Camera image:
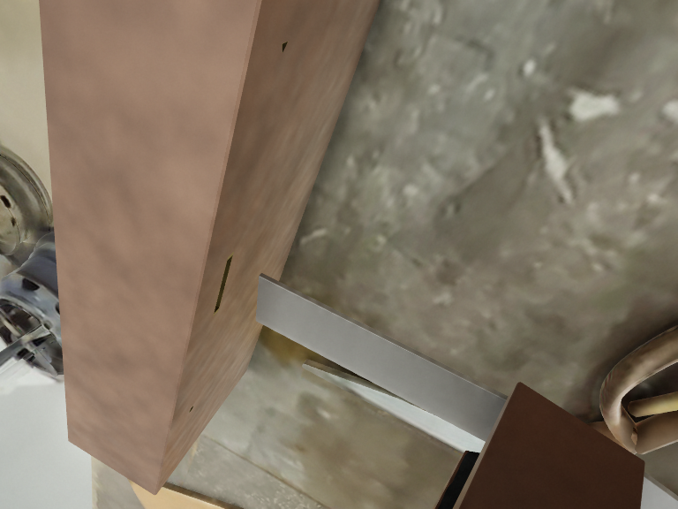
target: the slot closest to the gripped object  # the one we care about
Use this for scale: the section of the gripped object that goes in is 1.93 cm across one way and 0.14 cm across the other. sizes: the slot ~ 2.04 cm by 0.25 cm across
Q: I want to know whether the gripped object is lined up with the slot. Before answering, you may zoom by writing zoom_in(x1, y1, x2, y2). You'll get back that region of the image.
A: zoom_in(130, 99, 540, 509)
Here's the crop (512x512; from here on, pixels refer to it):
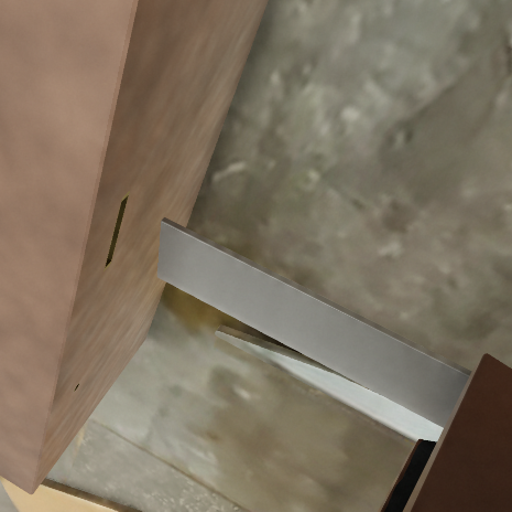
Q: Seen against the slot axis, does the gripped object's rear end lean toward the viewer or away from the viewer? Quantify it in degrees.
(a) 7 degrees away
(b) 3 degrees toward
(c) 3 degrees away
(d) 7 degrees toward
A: d
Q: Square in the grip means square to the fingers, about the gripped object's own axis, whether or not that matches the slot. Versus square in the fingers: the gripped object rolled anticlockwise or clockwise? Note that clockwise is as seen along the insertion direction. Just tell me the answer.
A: anticlockwise
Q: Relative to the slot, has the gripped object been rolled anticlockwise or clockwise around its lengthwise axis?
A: anticlockwise
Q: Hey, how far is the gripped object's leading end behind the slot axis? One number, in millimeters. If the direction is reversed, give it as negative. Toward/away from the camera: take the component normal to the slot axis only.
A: 5
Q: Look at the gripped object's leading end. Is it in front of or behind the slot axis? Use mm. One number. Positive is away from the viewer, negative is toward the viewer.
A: 5
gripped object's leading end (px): [159, 247]
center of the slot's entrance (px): [116, 233]
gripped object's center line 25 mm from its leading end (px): [263, 303]
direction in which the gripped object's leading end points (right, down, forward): [-0.88, -0.43, 0.20]
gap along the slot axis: 8 mm
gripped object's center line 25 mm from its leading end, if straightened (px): [262, 306]
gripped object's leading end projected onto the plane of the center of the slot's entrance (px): [126, 228]
